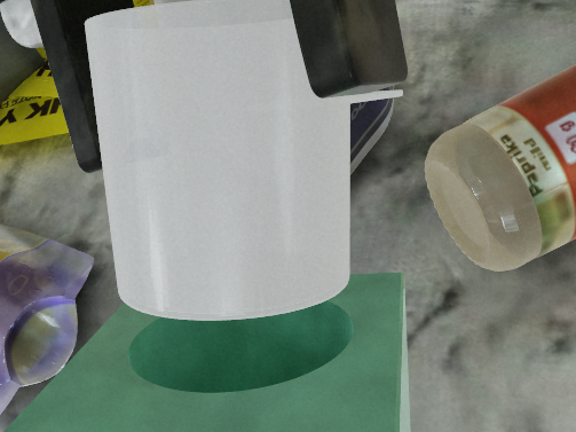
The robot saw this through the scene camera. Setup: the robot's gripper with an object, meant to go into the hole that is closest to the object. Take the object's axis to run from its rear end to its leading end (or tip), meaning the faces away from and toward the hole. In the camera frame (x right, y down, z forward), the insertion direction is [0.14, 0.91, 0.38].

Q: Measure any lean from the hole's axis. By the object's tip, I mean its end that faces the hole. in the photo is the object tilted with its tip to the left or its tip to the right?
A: left

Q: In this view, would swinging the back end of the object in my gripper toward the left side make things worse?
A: No

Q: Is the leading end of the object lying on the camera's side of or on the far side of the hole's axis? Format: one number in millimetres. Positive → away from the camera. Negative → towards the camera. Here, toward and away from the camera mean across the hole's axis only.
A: -1.9

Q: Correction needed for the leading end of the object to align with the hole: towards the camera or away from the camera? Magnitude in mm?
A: 1.9 mm away

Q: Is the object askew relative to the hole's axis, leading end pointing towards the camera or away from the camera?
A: towards

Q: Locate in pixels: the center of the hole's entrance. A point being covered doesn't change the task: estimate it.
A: [239, 335]

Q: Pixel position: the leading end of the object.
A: [233, 285]

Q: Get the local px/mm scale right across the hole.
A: 4.9

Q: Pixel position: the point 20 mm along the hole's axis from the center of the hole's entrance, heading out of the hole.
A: [226, 241]

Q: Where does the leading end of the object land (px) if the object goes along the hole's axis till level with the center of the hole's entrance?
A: [241, 338]

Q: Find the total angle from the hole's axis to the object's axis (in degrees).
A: 6
